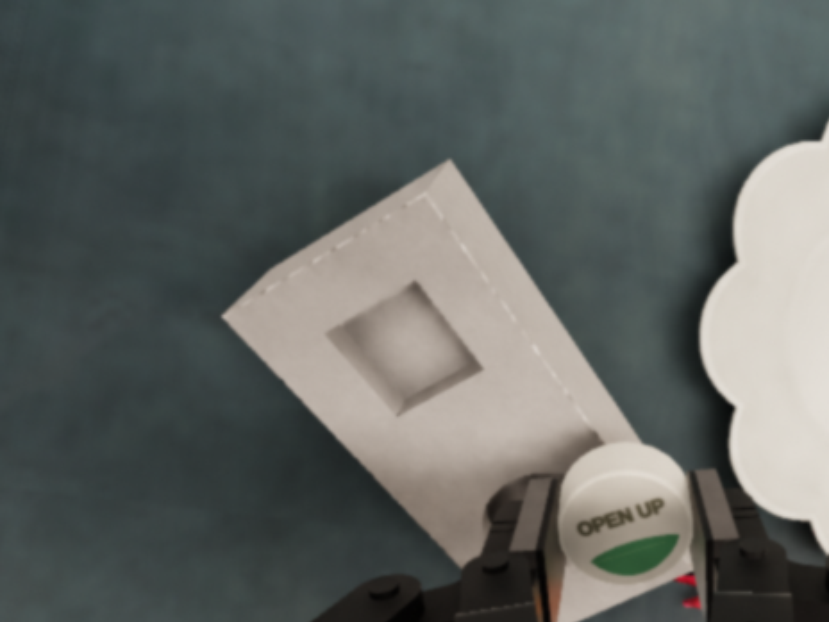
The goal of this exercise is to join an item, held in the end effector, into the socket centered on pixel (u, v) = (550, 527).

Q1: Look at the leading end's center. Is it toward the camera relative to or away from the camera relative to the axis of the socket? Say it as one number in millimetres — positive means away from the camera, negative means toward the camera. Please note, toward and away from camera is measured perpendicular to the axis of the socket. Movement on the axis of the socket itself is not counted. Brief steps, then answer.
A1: Leading end at (625, 499), socket at (550, 527)
Gap along the axis ≈ 18.0 mm
Pushed straight in, it lands at (623, 457)
Its miss has a component of 70.8 px toward the camera
Scale that way ≈ 2.96 px/mm
Offset = 70.8 / 2.96 = 23.9 mm
=> -23.9
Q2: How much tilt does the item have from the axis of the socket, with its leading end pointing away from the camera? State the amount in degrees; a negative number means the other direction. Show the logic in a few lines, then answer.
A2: Leading end at (625, 499)
10 mm back along its center line: (625, 522)
If it were straight, that would be at (626, 526)
The difference has a component of 3.9 px toward the camera
At about 3.38 px/mm, that's 3.9 / 3.38 = 1.2 mm
Its rear end leans asin(1.2 / 10) = 7° that way, so its leading end points away from the camera
=> 7
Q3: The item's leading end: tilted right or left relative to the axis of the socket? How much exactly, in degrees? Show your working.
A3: Leading end at (625, 499)
10 mm back along its center line: (625, 522)
If it were straight, that would be at (626, 526)
The difference has a component of 0.9 px left
At about 4.33 px/mm, that's 0.9 / 4.33 = 0.2 mm
Its rear end leans asin(0.2 / 10) = 1° that way, so its leading end points right
=> 1° right
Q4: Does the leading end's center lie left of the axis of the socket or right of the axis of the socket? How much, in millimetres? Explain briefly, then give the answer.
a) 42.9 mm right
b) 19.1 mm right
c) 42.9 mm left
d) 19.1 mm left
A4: Leading end at (625, 499), socket at (550, 527)
Gap along the axis ≈ 18.0 mm
Pushed straight in, it lands at (623, 457)
Its miss has a component of 71.2 px right
Scale that way ≈ 3.72 px/mm
Offset = 71.2 / 3.72 = 19.1 mm
=> b
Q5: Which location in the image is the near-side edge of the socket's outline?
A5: (549, 472)
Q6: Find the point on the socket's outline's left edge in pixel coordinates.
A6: (482, 526)
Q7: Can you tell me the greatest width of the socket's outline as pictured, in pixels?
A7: 134
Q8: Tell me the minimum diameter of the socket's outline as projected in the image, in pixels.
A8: 103
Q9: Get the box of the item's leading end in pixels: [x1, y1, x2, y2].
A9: [559, 441, 690, 553]
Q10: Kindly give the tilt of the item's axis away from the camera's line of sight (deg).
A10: 31
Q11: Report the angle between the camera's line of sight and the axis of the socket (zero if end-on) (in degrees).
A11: 40
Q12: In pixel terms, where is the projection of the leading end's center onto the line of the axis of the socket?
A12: (546, 572)
